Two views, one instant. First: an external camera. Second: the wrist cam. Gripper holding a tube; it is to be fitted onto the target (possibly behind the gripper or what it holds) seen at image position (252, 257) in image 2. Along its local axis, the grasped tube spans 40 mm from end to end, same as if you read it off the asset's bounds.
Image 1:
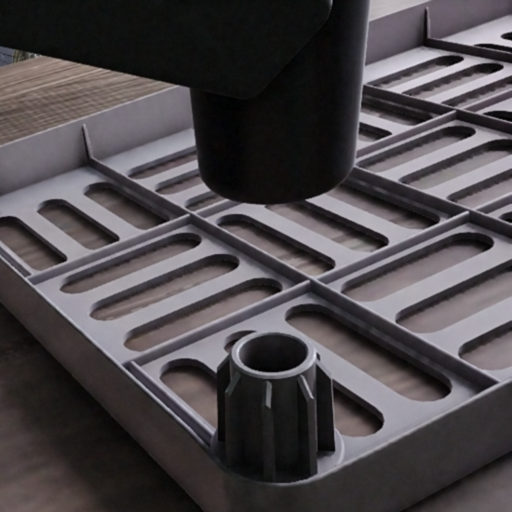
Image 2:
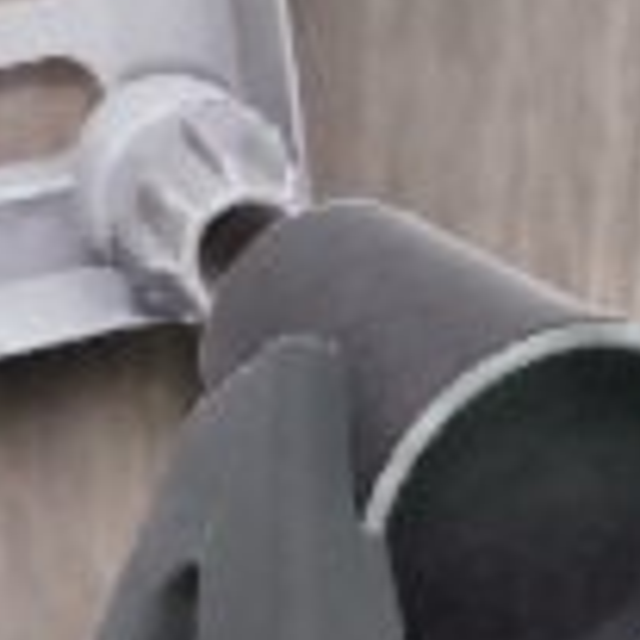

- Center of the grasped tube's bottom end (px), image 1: (275, 171)
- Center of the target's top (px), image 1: (272, 351)
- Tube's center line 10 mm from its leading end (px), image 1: (274, 108)
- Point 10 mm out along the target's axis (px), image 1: (271, 302)
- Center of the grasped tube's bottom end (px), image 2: (332, 333)
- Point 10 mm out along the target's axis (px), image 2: (279, 284)
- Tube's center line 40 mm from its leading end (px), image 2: (573, 547)
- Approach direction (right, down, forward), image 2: [-0.36, -0.29, 0.89]
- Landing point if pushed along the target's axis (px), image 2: (233, 239)
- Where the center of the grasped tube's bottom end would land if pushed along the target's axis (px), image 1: (277, 342)
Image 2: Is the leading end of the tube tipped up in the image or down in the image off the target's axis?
Up
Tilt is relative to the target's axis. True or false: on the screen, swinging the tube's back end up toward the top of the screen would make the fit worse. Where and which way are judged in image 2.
False
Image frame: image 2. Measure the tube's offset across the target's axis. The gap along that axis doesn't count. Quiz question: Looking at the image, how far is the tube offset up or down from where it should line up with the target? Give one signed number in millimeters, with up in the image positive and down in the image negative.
+2.1 mm
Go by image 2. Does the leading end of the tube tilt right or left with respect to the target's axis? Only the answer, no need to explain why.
Left
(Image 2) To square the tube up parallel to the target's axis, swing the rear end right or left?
Left
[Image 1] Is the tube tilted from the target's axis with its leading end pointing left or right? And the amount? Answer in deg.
0°
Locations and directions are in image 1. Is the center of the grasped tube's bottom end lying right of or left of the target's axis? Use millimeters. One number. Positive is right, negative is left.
0.8
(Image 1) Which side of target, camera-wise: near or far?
Far.
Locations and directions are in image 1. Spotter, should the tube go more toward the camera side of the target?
Yes
